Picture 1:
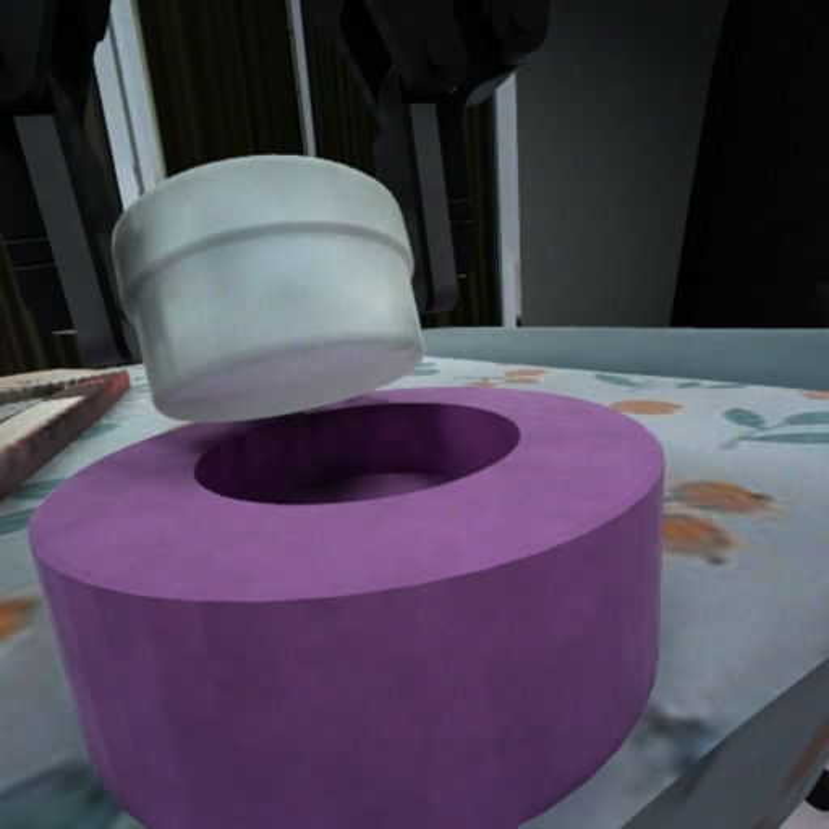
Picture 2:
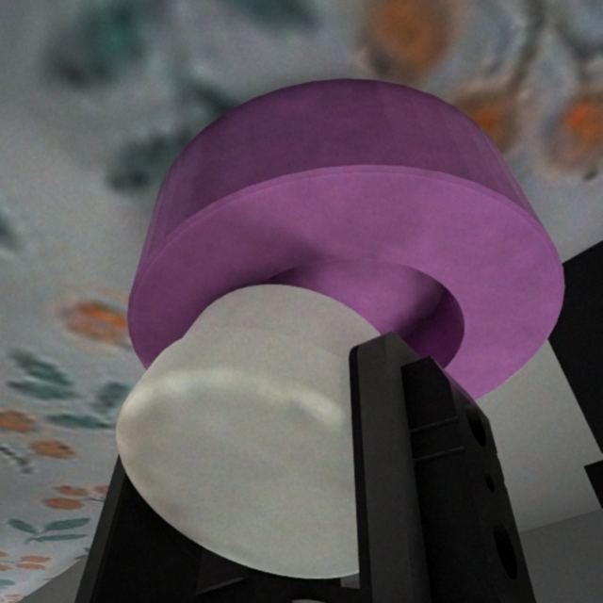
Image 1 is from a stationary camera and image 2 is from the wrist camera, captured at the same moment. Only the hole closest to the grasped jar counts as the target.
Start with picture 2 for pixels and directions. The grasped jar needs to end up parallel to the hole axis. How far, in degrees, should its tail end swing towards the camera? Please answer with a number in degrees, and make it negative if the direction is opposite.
-16

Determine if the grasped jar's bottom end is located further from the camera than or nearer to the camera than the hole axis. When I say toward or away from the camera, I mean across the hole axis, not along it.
nearer

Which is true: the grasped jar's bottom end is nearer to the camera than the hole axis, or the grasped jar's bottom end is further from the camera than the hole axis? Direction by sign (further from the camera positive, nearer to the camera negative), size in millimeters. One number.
-2

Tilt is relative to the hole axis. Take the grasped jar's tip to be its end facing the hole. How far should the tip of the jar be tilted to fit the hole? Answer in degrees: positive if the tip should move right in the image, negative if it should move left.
-15°

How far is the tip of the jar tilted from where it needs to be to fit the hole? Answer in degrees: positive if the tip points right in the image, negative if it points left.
+15°
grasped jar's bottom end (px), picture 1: (301, 390)
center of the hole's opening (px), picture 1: (361, 438)
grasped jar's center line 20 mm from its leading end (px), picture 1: (277, 291)
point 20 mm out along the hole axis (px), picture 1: (349, 329)
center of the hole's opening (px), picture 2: (343, 347)
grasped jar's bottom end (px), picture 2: (294, 379)
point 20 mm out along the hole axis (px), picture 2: (352, 423)
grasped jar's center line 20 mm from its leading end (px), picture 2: (269, 450)
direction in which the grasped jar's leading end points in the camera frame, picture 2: [0.24, -0.55, 0.80]
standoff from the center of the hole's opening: 9 mm
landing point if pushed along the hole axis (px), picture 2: (293, 347)
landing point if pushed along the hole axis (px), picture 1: (307, 436)

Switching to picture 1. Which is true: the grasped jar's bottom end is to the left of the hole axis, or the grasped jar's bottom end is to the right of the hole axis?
left

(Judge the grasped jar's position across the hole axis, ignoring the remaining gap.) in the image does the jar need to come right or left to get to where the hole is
right

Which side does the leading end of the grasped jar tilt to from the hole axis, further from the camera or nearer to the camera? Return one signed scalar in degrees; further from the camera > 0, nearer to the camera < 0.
-20

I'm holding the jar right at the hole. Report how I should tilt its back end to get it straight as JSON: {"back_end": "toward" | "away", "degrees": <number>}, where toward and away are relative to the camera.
{"back_end": "toward", "degrees": 20}
